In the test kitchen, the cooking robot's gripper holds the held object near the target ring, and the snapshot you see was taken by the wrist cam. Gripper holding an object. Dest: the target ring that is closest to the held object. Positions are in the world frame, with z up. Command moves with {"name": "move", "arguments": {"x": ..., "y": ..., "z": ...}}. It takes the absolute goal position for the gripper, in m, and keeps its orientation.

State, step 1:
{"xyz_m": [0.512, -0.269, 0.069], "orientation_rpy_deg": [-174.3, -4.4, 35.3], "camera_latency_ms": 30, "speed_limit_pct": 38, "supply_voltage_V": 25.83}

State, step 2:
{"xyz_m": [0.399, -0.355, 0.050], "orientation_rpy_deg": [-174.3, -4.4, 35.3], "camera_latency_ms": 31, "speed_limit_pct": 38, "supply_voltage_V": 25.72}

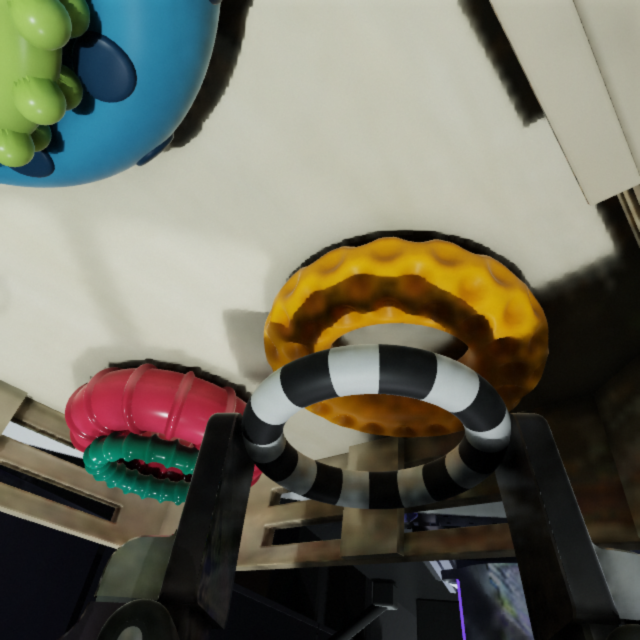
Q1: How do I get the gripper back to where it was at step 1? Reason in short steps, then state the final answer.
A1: Now at [0.399, -0.355, 0.050]
Move by [0.113, 0.086, 0.019]
x: 0.399 + 0.113 = 0.512
y: -0.355 + 0.086 = -0.269
z: 0.050 + 0.019 = 0.069
Final answer: {"name": "move", "arguments": {"x": 0.512, "y": -0.269, "z": 0.069}}
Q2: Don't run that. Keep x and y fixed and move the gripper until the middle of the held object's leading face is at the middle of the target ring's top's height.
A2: {"name": "move", "arguments": {"x": 0.399, "y": -0.355, "z": 0.025}}
